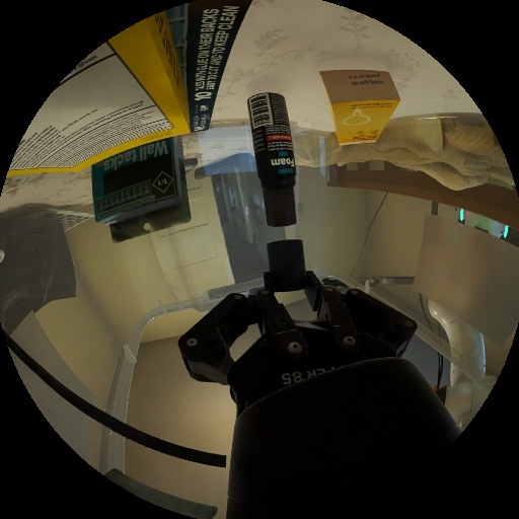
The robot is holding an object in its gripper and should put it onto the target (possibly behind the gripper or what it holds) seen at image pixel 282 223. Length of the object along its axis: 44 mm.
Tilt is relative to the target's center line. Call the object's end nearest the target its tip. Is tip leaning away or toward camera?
away
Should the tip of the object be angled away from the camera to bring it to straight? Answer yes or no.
no
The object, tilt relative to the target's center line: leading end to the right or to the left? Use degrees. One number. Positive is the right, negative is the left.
-1
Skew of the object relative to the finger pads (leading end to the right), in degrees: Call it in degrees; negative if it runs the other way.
-5
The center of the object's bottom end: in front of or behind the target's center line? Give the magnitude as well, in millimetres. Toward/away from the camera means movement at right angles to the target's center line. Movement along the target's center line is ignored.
Unclear from this view: probably between 17.0 mm in front and 1.0 mm behind. A closer look or another angle would help.
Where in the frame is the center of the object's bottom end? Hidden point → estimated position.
x=284, y=242
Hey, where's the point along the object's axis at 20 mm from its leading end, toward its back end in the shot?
x=286, y=264
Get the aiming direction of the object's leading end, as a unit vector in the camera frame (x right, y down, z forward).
[-0.10, -0.99, 0.07]
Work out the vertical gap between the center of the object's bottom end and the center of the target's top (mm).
17.7 mm
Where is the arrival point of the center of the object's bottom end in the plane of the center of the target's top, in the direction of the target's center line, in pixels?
x=282, y=224
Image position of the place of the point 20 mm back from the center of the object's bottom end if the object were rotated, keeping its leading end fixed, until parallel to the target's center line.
x=286, y=262
